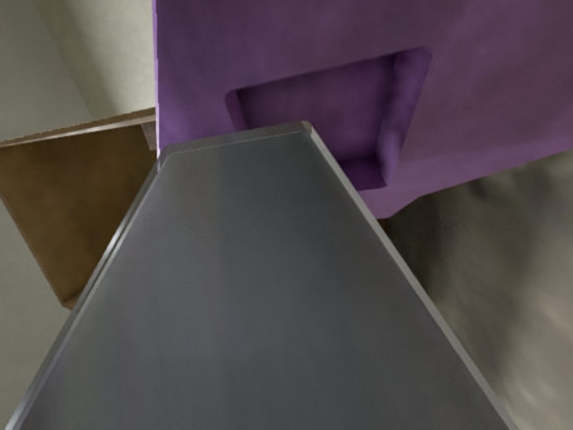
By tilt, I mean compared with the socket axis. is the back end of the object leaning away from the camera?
yes
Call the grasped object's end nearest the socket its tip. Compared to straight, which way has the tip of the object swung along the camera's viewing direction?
Toward the camera
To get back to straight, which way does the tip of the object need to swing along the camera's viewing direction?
Away from the camera
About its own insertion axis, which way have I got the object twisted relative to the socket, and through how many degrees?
Clockwise, through 3 degrees.
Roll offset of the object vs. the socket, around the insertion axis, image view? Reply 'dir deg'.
cw 3
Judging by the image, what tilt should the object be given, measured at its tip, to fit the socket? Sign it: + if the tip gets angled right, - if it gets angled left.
2°
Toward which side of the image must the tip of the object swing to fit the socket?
Right
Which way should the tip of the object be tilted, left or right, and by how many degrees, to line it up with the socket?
Right, 2 degrees
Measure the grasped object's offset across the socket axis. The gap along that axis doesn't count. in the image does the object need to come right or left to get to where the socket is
right
